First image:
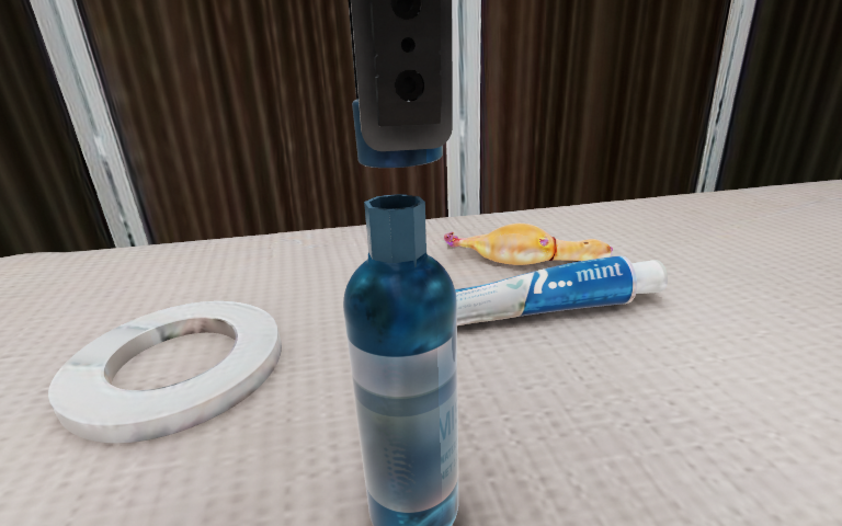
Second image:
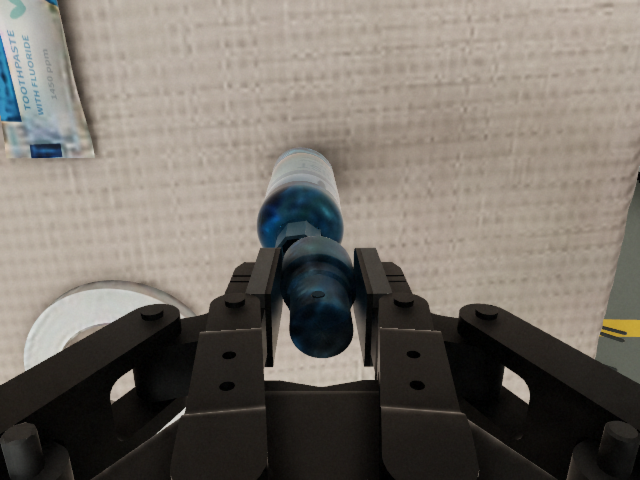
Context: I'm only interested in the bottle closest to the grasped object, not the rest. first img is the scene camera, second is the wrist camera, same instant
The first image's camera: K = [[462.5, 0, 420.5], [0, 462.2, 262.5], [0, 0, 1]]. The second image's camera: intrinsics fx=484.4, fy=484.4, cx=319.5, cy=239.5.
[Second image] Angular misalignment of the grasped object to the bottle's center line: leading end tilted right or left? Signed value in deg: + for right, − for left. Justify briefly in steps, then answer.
Leading end at (317, 267)
30 mm back along its center line: (317, 309)
If it were straight, that would be at (318, 308)
The difference has a component of 0.9 px left
At about 3.45 px/mm, that's 0.9 / 3.45 = 0.3 mm
Its back end leans asin(0.3 / 30) = 1° that way, so its leading end points right
Answer: 1

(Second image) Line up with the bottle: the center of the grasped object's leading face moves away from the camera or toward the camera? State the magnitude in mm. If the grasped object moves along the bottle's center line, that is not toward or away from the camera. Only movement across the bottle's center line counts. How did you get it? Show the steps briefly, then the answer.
The second image: leading end at (317, 267), bottle at (298, 257)
The first image: leading end at (400, 159), bottle at (394, 201)
Let g be the gap along the axis, d the offset away from the second image's camera, and s the offset to the right in the second image
s ≈ 6.9 mm
In the second image it looks 2.9 mm out along the axis: 0.38 g + 0.92 d - 0.05 s = 2.9
In the first image it looks 11.7 mm out along the axis: 0.96 g - 0.01 d - 0.27 s = 11.7
Solving: g = 14.1 mm, d = -2.3 mm
Answer: Away, 2.3 mm
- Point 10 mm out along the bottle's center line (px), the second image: (297, 268)
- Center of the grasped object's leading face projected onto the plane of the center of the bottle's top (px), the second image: (317, 252)
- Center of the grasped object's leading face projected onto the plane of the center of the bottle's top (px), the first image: (403, 207)

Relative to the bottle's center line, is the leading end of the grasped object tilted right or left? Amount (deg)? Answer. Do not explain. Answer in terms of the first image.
Right, 1 deg
